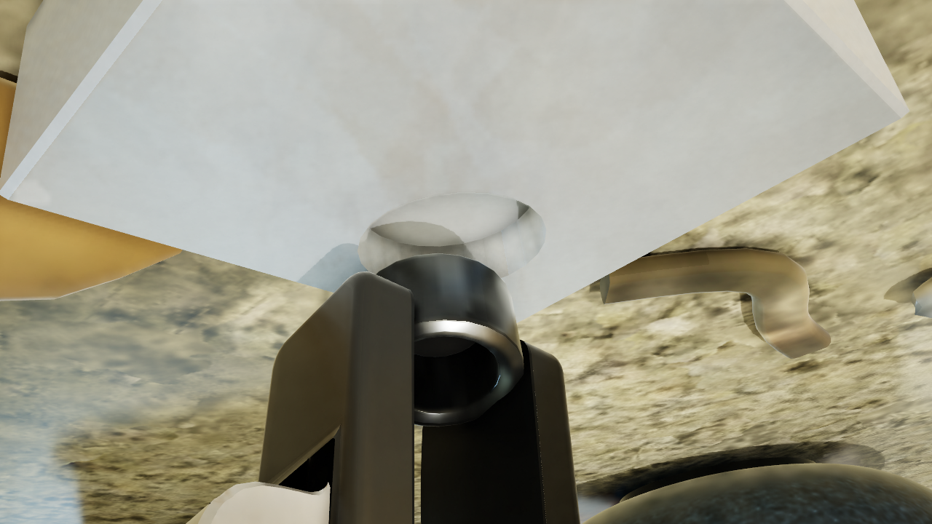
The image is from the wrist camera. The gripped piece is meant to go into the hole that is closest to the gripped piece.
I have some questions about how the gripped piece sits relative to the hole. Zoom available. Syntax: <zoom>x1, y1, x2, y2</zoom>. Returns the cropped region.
<zoom>230, 70, 610, 450</zoom>
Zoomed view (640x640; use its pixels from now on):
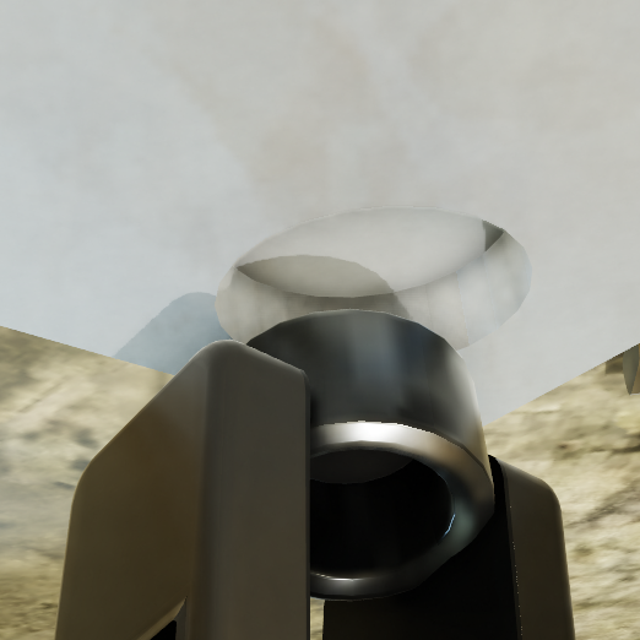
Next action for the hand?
Tilt the gripped piece's back end 18° away from the camera, pivoting on its leading end. Move the gripped piece 3.4 mm right and 5.8 mm toward the camera. Then push it straight in.
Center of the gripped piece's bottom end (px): (345, 401)
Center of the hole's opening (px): (375, 296)
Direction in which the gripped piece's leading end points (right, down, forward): [-0.10, -0.68, 0.73]
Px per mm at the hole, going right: 13.4
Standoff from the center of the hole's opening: 5.5 mm
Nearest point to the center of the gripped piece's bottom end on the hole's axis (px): (385, 360)
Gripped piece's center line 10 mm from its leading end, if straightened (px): (360, 523)
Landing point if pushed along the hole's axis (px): (337, 339)
